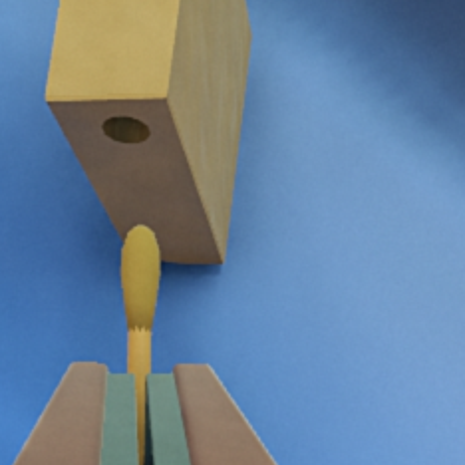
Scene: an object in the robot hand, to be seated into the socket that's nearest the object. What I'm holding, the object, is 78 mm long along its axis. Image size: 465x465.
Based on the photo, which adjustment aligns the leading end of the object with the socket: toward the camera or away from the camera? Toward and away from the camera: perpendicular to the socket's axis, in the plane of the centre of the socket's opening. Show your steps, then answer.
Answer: Leading end at (140, 227), socket at (126, 130)
Gap along the axis ≈ 13.5 mm
Pushed straight in, it lands at (154, 126)
Its miss has a component of 7.9 px toward the camera
Scale that way ≈ 4.39 px/mm
Offset = 7.9 / 4.39 = 1.8 mm
Answer: away

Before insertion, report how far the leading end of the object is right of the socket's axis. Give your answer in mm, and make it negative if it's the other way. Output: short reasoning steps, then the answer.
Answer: Leading end at (140, 227), socket at (126, 130)
Gap along the axis ≈ 13.5 mm
Pushed straight in, it lands at (154, 126)
Its miss has a component of 27.7 px right
Scale that way ≈ 7.98 px/mm
Offset = 27.7 / 7.98 = 3.5 mm
Answer: 3.5
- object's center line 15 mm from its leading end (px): (139, 345)
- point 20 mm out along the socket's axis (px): (105, 279)
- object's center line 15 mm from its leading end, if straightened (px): (125, 344)
